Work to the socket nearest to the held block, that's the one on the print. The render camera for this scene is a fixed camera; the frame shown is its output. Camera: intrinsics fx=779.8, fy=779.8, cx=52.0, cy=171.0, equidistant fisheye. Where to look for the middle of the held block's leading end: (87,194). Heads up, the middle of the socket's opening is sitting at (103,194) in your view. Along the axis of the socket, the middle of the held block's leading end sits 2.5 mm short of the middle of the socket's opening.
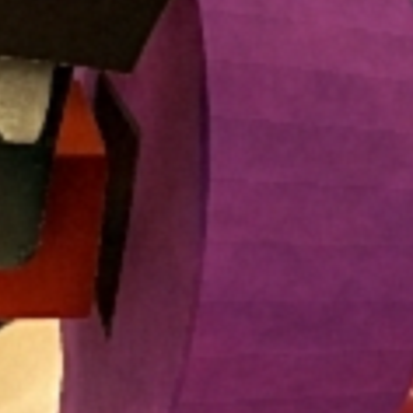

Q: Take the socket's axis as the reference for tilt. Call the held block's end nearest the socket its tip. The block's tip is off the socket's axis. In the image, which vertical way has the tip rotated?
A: Up

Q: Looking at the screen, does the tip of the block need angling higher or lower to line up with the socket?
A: Lower

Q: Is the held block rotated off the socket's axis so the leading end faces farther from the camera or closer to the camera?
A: closer

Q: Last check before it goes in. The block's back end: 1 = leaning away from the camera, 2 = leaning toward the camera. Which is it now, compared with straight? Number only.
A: 1

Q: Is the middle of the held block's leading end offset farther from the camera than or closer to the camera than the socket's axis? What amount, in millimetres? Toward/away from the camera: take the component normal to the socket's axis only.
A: Unclear from this view: somewhere between 1.0 mm closer and 11.0 mm farther. A closer look or another angle would help.

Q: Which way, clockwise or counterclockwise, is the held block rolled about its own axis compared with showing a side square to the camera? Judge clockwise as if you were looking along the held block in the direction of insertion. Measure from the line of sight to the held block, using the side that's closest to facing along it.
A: clockwise

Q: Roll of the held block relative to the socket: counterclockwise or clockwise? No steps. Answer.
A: clockwise
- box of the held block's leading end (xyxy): [71, 77, 110, 321]
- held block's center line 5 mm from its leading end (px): (59,194)
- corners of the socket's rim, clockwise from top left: (98,75), (137,138), (108,329), (78,234)
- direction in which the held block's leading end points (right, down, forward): [0.99, 0.00, 0.11]
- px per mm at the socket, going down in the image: 5.7
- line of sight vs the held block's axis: 81 degrees
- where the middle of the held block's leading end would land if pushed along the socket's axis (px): (101,194)
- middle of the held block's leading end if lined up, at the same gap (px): (89,193)
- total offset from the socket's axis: 1.9 mm
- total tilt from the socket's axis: 3 degrees
